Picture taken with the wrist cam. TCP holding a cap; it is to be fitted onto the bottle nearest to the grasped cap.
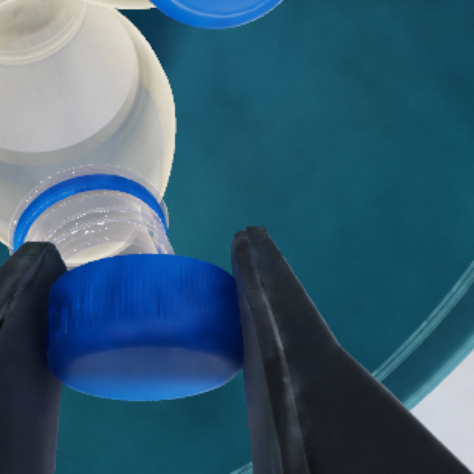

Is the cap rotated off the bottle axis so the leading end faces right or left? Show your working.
Leading end at (145, 300)
10 mm back along its center line: (146, 358)
If it were straight, that would be at (163, 346)
The difference has a component of 19.9 px left
At about 6.68 px/mm, that's 19.9 / 6.68 = 3.0 mm
Its back end leans asin(3.0 / 10) = 17° that way, so its leading end points right
=> Right

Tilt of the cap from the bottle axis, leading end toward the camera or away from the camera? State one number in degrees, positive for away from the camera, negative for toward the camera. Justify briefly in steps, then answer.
If it were straight, the cap would be seen about 48° from end-on
It's seen about 64° from end-on
Its back end leans 64 - 48 = 16° away from the camera, so its leading end points toward the camera
=> -16

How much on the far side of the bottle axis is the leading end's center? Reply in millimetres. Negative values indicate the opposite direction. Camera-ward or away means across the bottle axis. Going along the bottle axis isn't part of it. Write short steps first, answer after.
Leading end at (145, 300), bottle at (107, 289)
Gap along the axis ≈ 11.4 mm
Pushed straight on, it lands at (127, 254)
Its miss has a component of 26.8 px toward the camera
Scale that way ≈ 4.03 px/mm
Offset = 26.8 / 4.03 = 6.7 mm
=> -6.7

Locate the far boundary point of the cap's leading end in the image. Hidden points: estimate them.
(163, 335)

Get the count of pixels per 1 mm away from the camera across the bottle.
3.9

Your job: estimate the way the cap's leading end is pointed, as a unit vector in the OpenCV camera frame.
[-0.02, -0.77, 0.64]
